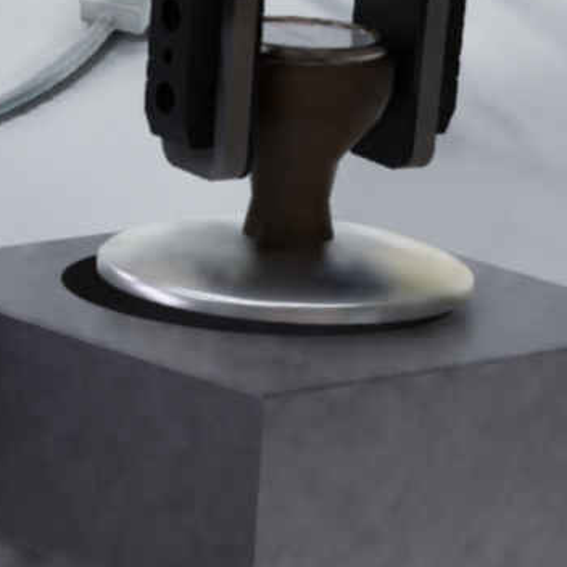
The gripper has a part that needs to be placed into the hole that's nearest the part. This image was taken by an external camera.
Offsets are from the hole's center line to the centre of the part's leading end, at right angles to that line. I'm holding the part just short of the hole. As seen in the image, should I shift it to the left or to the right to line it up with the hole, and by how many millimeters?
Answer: To the left, 4.8 mm
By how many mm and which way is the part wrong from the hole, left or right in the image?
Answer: 4.8 mm right
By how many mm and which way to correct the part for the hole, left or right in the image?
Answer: 4.8 mm left
